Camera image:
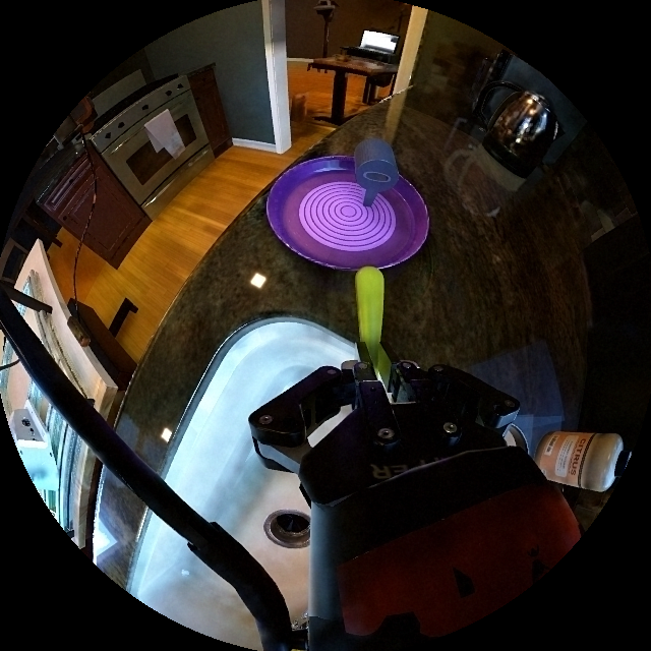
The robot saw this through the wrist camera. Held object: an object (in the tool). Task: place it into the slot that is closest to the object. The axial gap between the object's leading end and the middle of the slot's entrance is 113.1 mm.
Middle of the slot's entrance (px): (377, 176)
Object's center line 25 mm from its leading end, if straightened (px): (369, 295)
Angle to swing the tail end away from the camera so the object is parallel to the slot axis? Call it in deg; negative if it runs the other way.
-14
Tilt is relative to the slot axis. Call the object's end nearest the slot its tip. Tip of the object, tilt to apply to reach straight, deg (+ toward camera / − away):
-14°
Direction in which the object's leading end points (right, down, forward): [0.01, -1.00, 0.03]
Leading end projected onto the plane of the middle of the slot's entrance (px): (364, 177)
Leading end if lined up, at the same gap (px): (386, 265)
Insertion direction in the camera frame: [0.06, -0.96, 0.26]
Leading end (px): (369, 266)
